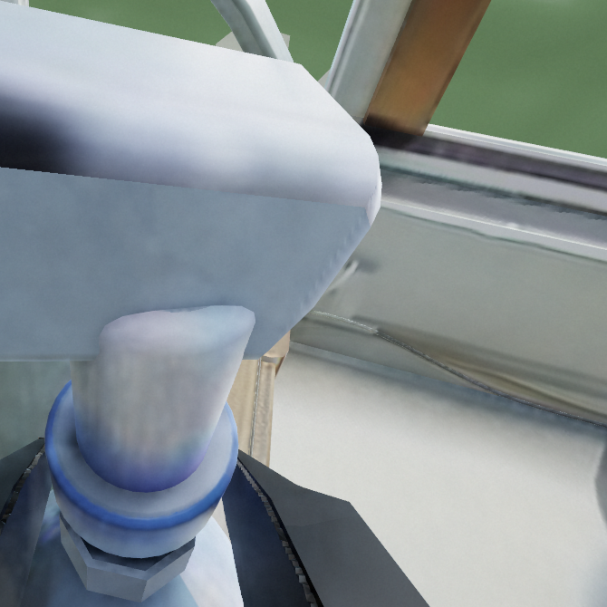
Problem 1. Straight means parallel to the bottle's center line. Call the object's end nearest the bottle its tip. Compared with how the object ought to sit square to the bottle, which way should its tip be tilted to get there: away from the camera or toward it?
Toward it

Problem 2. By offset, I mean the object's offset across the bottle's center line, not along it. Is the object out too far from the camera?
Yes

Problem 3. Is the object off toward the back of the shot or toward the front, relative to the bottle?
Toward the back
